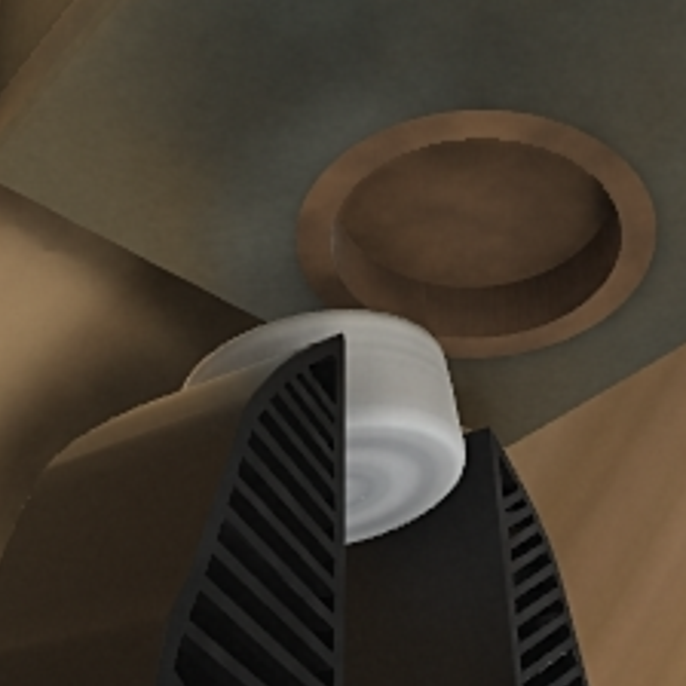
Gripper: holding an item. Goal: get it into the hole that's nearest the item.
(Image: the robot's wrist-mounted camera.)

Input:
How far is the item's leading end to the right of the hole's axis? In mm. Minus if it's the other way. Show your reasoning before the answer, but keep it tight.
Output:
Leading end at (312, 390), hole at (476, 247)
Gap along the axis ≈ 8.3 mm
Pushed straight in, it lands at (315, 334)
Its miss has a component of 160.2 px to the left
Scale that way ≈ 8.76 px/mm
Offset = 160.2 / 8.76 = 18.3 mm
So: -18.3
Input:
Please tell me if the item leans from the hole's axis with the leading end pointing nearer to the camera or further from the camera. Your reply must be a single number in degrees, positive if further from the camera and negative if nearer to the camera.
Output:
-4
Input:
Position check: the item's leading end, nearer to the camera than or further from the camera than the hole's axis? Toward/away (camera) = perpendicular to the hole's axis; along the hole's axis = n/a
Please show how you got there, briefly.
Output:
Leading end at (312, 390), hole at (476, 247)
Gap along the axis ≈ 8.3 mm
Pushed straight in, it lands at (315, 334)
Its miss has a component of 88.9 px further from the camera
Scale that way ≈ 5.73 px/mm
Offset = 88.9 / 5.73 = 15.5 mm
So: further
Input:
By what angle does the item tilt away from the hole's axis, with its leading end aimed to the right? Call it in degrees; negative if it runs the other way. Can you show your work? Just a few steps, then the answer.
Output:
Leading end at (312, 390)
10 mm back along its center line: (329, 465)
If it were straight, that would be at (309, 463)
The difference has a component of 19.8 px to the right
At about 8.99 px/mm, that's 19.8 / 8.99 = 2.2 mm
Its rear end leans asin(2.2 / 10) = 13° that way, so its leading end points to the left
So: -13
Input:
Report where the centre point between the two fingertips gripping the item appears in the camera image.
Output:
(323, 413)
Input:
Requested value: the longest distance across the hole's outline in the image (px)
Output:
291 px
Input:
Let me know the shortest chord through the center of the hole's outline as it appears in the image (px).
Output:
199 px
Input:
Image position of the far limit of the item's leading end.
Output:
(317, 456)
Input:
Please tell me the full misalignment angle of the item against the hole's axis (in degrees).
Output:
13 degrees
